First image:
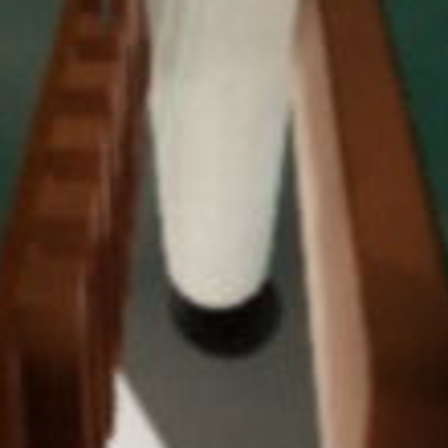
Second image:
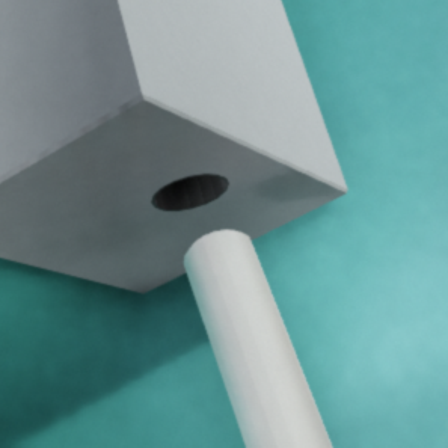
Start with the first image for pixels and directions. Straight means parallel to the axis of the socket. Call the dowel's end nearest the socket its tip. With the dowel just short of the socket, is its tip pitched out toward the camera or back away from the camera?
Back away from the camera

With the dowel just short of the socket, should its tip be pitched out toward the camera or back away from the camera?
Out toward the camera

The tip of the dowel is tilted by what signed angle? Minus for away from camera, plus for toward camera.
-12°

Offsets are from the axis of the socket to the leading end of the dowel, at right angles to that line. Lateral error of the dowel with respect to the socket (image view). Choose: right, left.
Left

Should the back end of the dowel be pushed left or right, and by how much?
Right, 2°

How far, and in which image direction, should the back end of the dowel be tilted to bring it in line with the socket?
2° to the right
